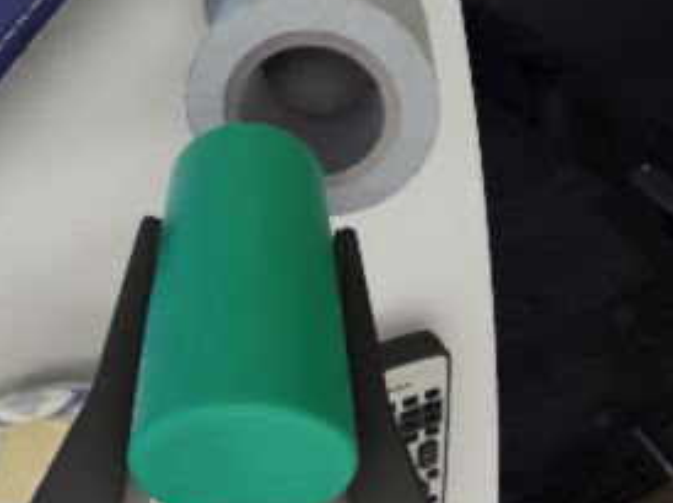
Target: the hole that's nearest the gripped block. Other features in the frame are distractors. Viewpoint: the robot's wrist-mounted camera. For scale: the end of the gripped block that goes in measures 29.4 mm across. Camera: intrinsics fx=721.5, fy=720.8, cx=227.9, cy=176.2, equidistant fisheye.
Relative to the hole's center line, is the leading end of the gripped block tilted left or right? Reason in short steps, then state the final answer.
Leading end at [246, 187]
50 mm back along its center line: [245, 404]
If it were straight, that would be at [185, 393]
The difference has a component of 60.6 px right
At about 7.45 px/mm, that's 60.6 / 7.45 = 8.1 mm
Its back end leans asin(8.1 / 50) = 9° that way, so its leading end points left
Answer: Left

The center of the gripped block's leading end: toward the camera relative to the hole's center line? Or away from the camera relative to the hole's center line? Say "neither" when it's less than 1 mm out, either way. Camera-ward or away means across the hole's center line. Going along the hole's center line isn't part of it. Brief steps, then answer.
Leading end at [246, 187], hole at [311, 114]
Gap along the axis ≈ 22.2 mm
Pushed straight in, it lands at [263, 128]
Its miss has a component of 25.4 px away from the camera
Scale that way ≈ 4.14 px/mm
Offset = 25.4 / 4.14 = 6.1 mm
Answer: Away
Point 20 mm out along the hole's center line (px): [301, 165]
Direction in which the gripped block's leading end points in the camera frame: [0.02, -0.57, 0.82]
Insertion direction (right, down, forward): [0.18, -0.54, 0.82]
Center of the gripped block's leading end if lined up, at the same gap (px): [300, 171]
